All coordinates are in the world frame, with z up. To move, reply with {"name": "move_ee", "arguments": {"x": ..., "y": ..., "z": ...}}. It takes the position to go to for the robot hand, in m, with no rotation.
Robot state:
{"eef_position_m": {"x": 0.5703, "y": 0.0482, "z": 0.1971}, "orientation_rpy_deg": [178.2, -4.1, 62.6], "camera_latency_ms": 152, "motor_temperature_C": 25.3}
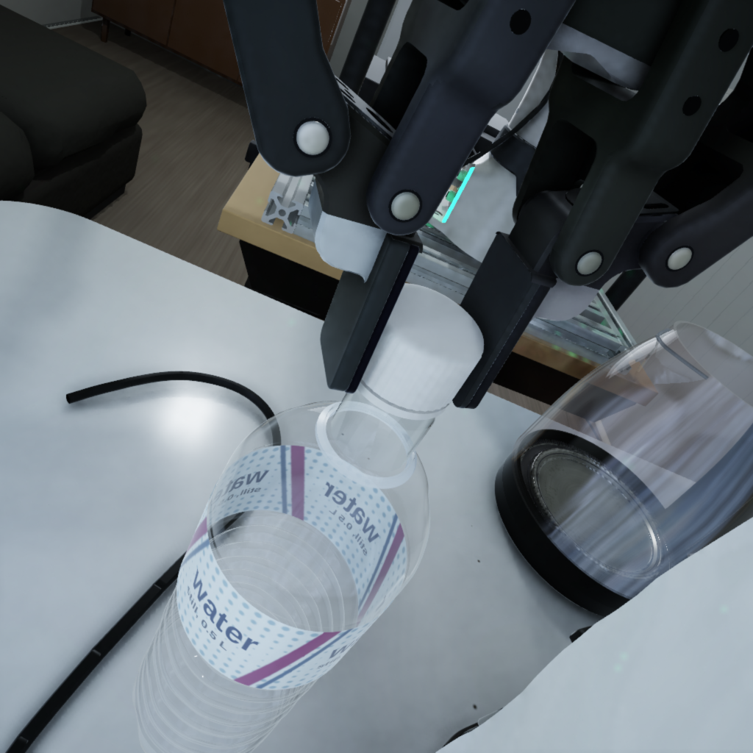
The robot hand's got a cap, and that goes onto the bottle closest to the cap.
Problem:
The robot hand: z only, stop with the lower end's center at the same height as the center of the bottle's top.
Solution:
{"name": "move_ee", "arguments": {"x": 0.5703, "y": 0.0482, "z": 0.1925}}
